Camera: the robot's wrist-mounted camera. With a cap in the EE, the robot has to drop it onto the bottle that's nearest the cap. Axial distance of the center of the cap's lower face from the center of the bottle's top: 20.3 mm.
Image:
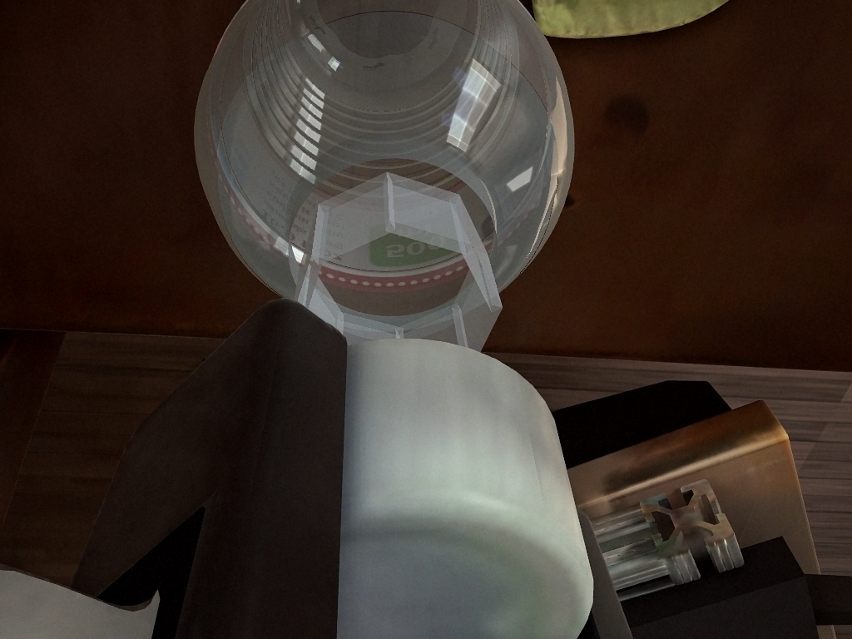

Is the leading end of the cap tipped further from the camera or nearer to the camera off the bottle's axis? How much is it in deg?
Nearer, 1°

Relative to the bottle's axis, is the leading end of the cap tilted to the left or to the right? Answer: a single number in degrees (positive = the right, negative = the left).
1

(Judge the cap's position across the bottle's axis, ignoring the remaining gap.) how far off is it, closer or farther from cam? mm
farther, 2.7 mm

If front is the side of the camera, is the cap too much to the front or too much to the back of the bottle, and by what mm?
Too much to the back, 2.7 mm.
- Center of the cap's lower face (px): (400, 460)
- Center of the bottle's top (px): (396, 315)
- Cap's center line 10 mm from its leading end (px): (403, 550)
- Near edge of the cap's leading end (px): (394, 335)
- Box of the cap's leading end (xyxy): [240, 337, 557, 555]
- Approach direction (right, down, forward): [-0.07, -0.58, 0.82]
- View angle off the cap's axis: 48°
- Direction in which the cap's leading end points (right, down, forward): [-0.05, -0.59, 0.80]
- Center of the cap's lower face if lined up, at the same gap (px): (402, 440)
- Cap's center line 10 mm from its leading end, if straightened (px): (405, 549)
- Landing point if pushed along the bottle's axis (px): (394, 333)
